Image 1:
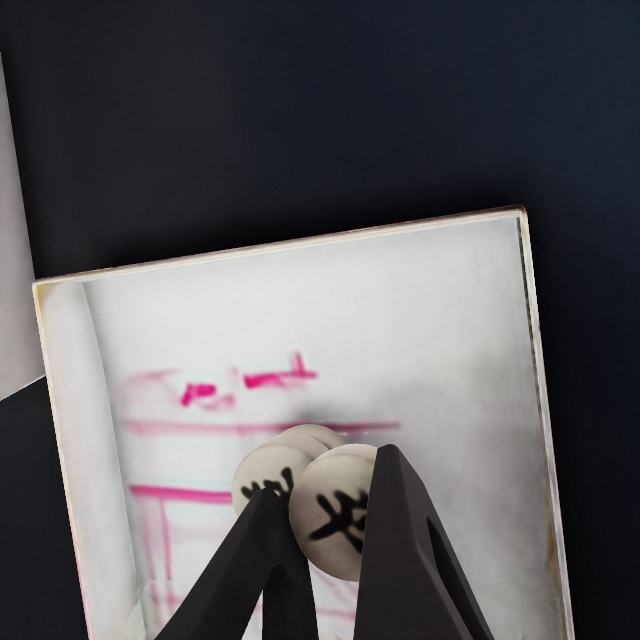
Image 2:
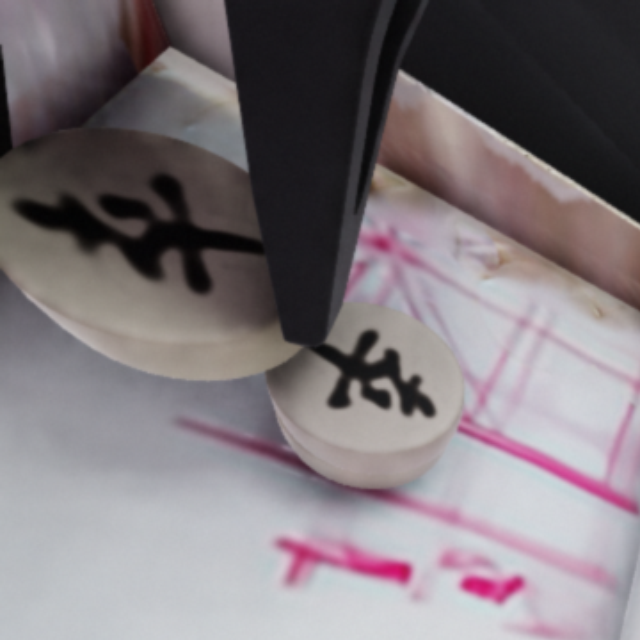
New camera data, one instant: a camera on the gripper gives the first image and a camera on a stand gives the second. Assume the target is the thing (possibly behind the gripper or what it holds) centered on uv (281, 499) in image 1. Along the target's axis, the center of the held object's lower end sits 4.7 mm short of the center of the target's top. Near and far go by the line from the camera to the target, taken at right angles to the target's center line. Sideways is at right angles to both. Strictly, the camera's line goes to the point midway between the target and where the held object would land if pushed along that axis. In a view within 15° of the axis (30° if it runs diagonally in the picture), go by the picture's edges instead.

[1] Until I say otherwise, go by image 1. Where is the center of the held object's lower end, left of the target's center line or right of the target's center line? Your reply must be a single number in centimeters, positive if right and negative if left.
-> +2.01

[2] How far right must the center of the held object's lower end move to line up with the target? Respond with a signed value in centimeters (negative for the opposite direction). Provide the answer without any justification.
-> -2.01

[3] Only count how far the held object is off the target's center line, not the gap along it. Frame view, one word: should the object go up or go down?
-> down

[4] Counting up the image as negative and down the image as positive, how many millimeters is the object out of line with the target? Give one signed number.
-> -3.3 mm

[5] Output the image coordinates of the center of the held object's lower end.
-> (361, 502)

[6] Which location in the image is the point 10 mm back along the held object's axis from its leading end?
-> (348, 518)

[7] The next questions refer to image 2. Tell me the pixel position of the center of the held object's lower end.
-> (195, 288)

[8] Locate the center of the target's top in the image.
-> (373, 374)

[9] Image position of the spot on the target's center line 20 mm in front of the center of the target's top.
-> (364, 291)

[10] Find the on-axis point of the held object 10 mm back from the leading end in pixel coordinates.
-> (162, 235)

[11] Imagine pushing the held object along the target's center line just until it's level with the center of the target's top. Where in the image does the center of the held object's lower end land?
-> (208, 310)

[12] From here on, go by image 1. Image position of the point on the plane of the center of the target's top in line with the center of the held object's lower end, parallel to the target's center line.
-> (366, 495)

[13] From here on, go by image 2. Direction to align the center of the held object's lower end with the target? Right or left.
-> right

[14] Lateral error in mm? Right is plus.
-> -16.7 mm
